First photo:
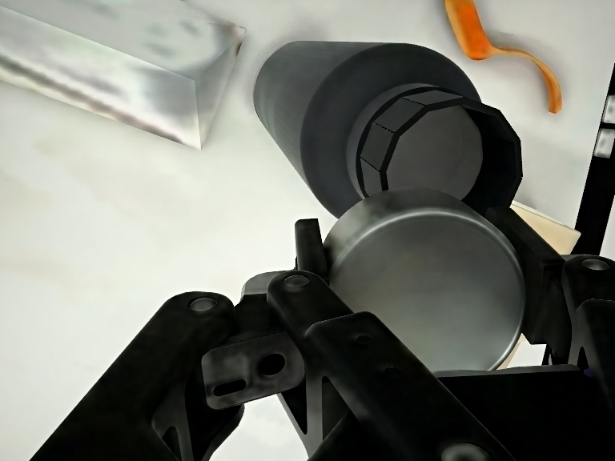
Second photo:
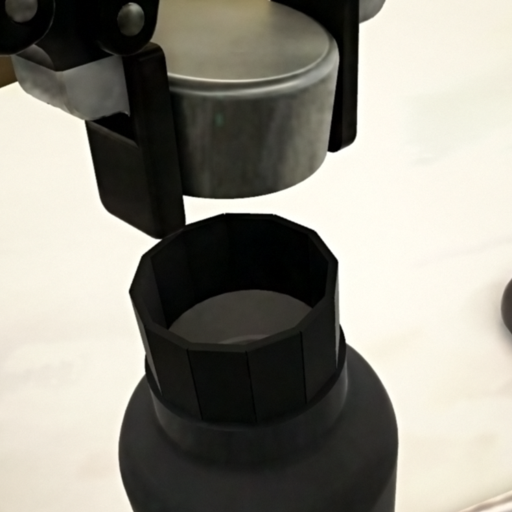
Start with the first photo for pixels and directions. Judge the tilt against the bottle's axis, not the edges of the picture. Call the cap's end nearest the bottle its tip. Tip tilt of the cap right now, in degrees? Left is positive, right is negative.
-9°

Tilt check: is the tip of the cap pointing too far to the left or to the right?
right

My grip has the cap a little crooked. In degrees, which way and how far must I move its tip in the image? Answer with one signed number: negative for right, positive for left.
9°

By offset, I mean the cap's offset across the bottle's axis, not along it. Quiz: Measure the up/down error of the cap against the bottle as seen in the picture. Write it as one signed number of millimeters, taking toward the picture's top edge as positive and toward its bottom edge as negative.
-24.5 mm

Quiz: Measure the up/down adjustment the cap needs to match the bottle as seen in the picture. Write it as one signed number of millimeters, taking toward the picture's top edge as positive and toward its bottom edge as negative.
+24.5 mm

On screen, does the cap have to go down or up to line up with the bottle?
Up

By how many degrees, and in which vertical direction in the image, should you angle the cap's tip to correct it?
3° up

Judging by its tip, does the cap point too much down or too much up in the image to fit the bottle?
down

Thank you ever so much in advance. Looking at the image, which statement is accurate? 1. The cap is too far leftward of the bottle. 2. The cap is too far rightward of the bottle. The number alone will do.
1

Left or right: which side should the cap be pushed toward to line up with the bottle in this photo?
right

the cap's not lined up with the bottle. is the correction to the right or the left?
to the right
